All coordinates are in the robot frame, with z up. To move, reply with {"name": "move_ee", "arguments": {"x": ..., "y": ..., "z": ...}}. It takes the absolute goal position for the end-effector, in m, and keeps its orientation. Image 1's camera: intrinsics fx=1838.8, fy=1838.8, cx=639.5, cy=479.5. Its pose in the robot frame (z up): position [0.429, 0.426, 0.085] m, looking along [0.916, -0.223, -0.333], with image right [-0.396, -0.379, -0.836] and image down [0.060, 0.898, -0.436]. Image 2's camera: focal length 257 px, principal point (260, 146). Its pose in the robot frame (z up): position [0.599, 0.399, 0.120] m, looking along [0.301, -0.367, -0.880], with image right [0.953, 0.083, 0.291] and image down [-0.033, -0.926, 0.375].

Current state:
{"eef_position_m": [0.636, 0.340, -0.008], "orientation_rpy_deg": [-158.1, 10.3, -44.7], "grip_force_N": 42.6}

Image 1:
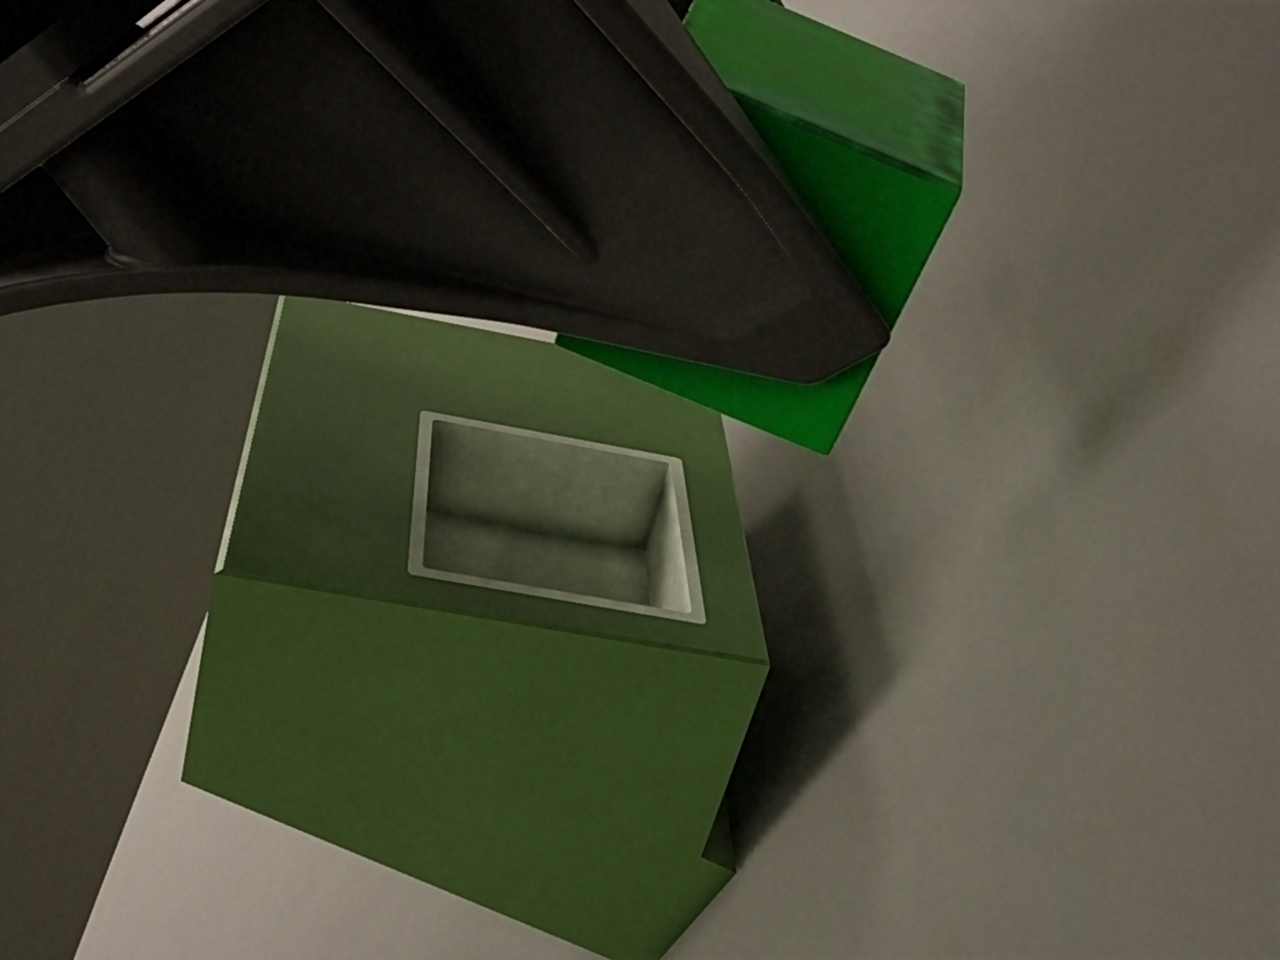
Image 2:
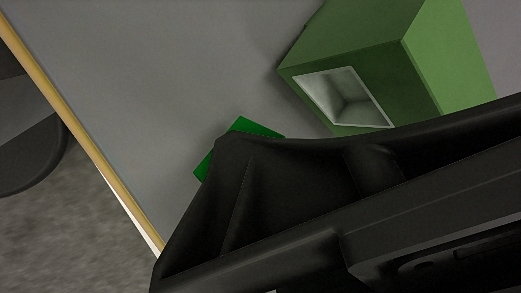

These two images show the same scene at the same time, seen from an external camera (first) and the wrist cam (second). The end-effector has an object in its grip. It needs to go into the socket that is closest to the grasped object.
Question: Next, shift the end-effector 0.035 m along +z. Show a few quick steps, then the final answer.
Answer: Now at [0.636, 0.340, -0.008]
Move by [0.000, 0.000, 0.035]
x: 0.636 + 0.000 = 0.636
y: 0.340 + 0.000 = 0.340
z: -0.008 + 0.035 = 0.027
Answer: {"name": "move_ee", "arguments": {"x": 0.636, "y": 0.340, "z": 0.027}}
